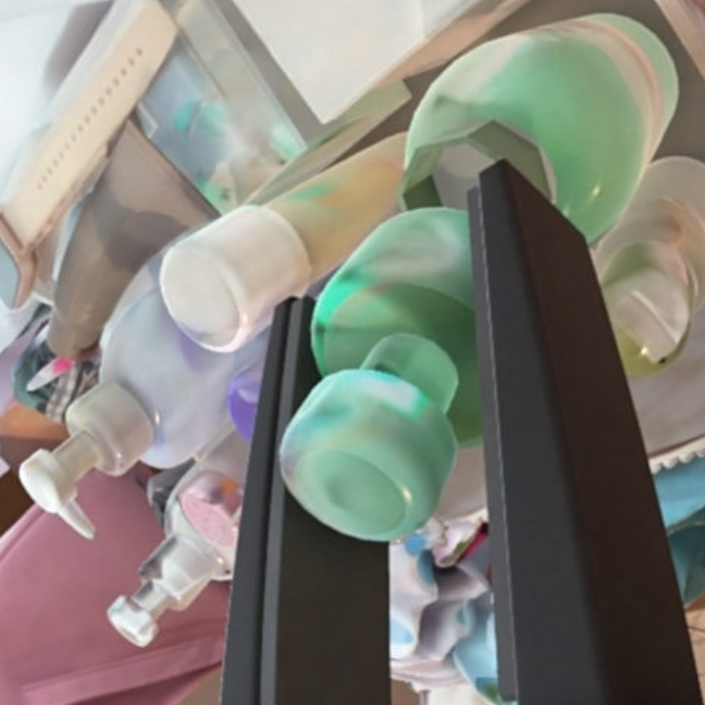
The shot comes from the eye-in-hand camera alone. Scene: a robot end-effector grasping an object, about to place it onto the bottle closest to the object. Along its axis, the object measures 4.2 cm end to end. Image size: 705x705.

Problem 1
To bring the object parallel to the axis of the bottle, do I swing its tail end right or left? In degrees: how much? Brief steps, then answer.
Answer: Leading end at [449, 303]
30 mm back along its center line: [384, 425]
If it were straight, that would be at [356, 411]
The difference has a component of 27.2 px right
At about 7.26 px/mm, that's 27.2 / 7.26 = 3.7 mm
Its tail end leans asin(3.7 / 30) = 7° that way, so its leading end points left
Answer: left, 7 degrees

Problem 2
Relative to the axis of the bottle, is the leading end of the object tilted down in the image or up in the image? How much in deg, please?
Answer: up, 3 degrees

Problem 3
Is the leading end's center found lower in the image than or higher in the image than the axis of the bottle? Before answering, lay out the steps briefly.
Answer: Leading end at [449, 303], bottle at [461, 206]
Gap along the axis ≈ 25.0 mm
Pushed straight on, it lands at [501, 245]
Its miss has a component of 32.8 px down in the image
Scale that way ≈ 4.86 px/mm
Offset = 32.8 / 4.86 = 6.7 mm
Answer: lower

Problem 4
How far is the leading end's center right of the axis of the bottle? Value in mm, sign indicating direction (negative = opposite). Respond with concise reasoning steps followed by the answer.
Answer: Leading end at [449, 303], bottle at [461, 206]
Gap along the axis ≈ 25.0 mm
Pushed straight on, it lands at [501, 245]
Its miss has a component of 40.3 px right
Scale that way ≈ 4.99 px/mm
Offset = 40.3 / 4.99 = 8.1 mm
Answer: 8.1

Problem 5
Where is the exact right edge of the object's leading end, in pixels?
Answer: [554, 317]

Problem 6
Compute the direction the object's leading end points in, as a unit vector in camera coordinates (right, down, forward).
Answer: [0.26, -0.54, 0.80]
